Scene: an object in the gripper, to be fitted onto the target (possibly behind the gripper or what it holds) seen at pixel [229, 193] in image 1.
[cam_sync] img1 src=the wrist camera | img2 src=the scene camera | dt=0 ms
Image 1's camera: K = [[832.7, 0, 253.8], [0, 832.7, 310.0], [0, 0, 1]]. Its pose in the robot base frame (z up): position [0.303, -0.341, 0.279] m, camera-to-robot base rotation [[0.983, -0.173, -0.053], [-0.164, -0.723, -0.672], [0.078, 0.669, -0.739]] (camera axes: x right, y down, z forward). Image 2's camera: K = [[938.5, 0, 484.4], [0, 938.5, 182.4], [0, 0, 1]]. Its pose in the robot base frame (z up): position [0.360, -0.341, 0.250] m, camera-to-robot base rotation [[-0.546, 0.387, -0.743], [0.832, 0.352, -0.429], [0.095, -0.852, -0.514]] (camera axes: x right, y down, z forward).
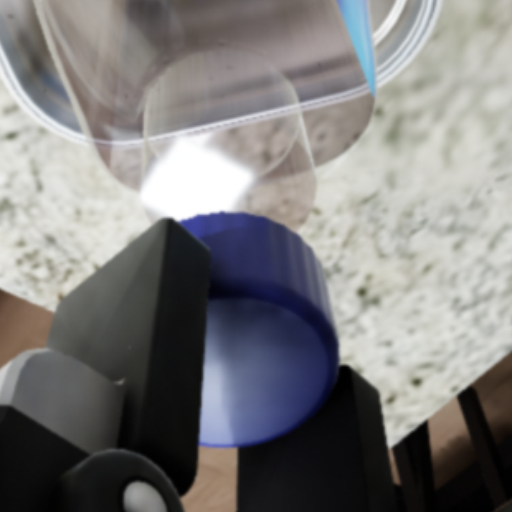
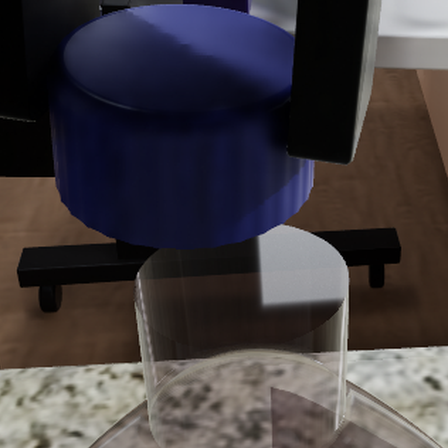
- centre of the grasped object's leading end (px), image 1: (224, 300)
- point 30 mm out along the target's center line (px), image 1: (243, 334)
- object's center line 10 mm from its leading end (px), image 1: (228, 343)
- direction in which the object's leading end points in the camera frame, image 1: [-0.08, -0.61, 0.79]
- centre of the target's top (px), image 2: (244, 280)
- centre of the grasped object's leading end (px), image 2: (189, 172)
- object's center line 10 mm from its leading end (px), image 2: (187, 104)
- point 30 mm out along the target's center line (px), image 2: (234, 54)
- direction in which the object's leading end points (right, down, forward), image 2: [-0.15, 0.82, 0.56]
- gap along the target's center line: 0.86 cm
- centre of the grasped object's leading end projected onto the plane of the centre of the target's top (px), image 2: (194, 228)
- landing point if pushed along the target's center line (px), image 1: (221, 264)
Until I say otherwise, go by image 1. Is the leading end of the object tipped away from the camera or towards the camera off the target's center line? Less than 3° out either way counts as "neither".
away
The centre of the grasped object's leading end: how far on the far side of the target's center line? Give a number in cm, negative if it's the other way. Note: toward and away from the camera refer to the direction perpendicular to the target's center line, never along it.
+1.33
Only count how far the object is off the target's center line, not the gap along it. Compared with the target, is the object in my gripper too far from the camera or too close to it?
It's too far from the camera.
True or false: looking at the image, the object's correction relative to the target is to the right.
True
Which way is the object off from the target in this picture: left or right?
left
